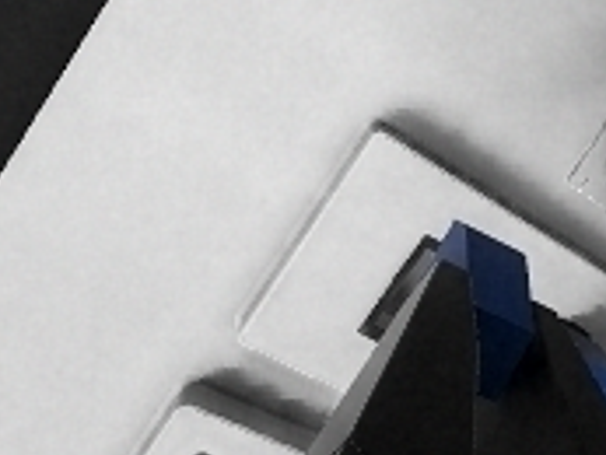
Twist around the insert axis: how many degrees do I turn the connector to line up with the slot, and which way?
5°, clockwise
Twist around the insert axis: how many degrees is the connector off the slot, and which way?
5°, counterclockwise
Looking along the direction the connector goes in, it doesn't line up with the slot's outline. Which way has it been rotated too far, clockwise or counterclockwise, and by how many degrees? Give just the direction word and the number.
counterclockwise 5
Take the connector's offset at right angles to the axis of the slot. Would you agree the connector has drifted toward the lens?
Yes
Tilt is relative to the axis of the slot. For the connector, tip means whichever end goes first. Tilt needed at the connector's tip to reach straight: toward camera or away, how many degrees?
Toward, 4°
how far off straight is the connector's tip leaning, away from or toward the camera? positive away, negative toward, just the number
+4°
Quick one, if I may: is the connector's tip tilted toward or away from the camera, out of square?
Away
